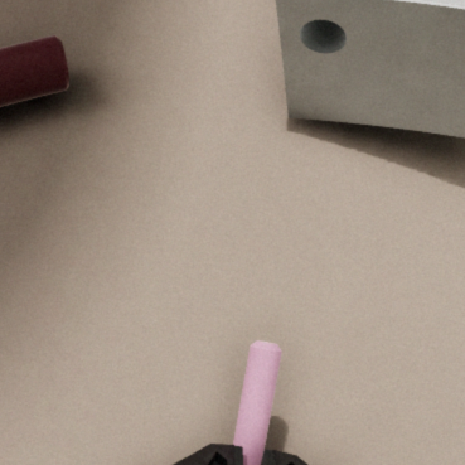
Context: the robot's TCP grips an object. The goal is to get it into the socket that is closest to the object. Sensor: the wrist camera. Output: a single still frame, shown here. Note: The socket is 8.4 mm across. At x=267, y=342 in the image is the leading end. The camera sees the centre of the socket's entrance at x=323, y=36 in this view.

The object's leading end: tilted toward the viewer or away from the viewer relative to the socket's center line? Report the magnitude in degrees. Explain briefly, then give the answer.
If it were straight, the object would be seen about 67° from end-on
It's seen about 94° from end-on
Its rear end leans 94 - 67 = 27° away from the viewer, so its leading end points toward the viewer
So: 27° toward
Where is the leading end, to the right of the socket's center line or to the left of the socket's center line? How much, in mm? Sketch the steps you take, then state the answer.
Leading end at x=267, y=342, socket at x=323, y=36
Gap along the axis ≈ 62.4 mm
Pushed straight in, it lands at x=320, y=38
Its miss has a component of 2.3 px to the left
Scale that way ≈ 5.6 px/mm
Offset = 2.3 / 5.6 = 0.4 mm
So: 0.4 mm left
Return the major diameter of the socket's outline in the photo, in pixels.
47
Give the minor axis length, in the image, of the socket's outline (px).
33
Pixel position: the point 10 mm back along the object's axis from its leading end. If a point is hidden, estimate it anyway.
x=254, y=414
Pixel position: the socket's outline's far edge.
x=320, y=53
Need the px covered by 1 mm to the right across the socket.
5.6
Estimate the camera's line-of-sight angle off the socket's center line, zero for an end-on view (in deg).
40
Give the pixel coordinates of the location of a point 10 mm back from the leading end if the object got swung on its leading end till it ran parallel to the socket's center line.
x=254, y=412
